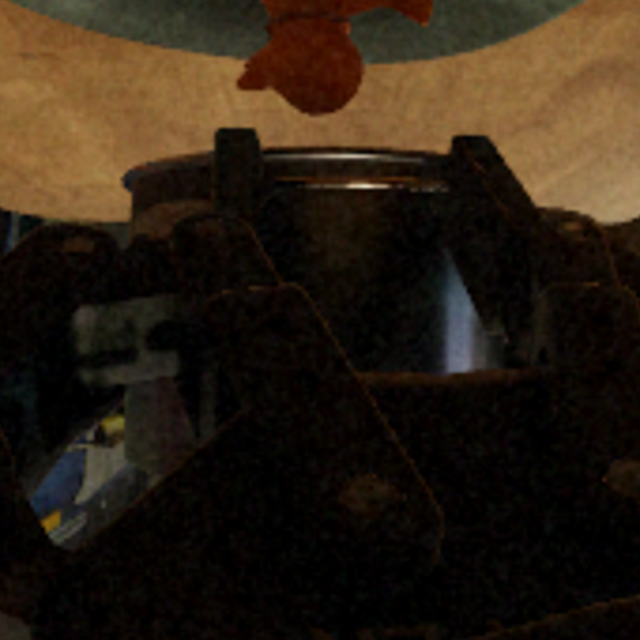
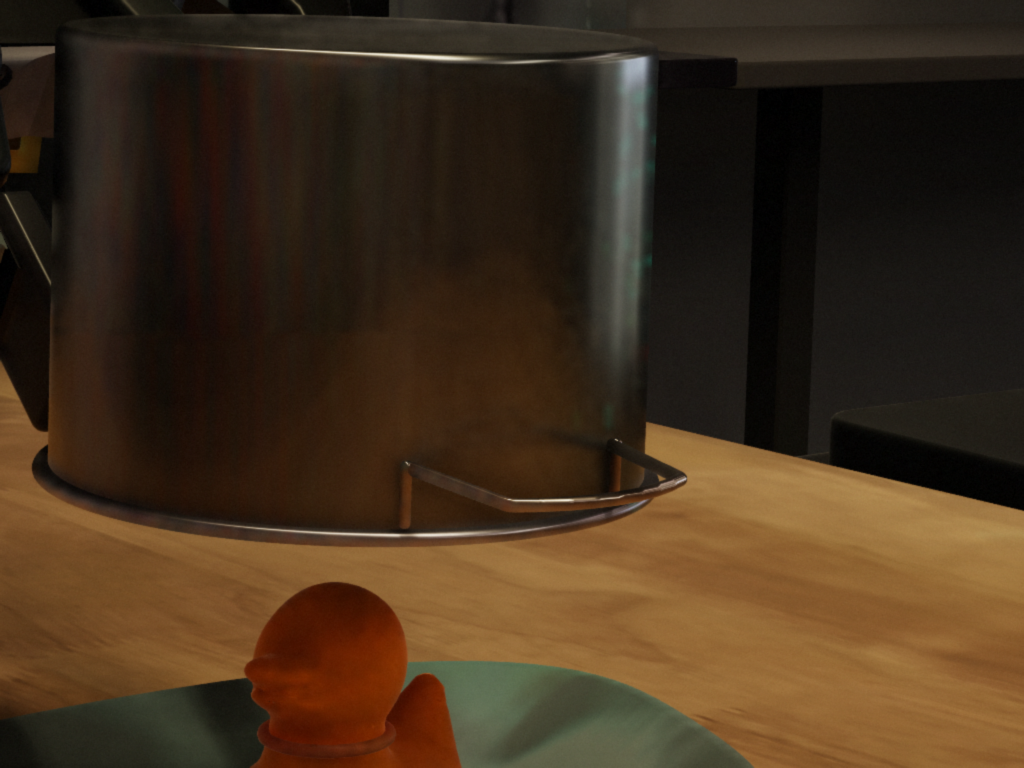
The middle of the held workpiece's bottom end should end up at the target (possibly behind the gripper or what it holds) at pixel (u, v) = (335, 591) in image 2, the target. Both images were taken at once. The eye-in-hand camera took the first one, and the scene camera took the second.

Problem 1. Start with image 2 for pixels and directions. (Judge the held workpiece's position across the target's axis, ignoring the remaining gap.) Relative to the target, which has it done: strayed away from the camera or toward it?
toward

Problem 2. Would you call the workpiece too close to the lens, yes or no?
Yes

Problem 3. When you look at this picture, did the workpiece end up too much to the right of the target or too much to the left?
right

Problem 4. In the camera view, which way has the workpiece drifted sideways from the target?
To the right
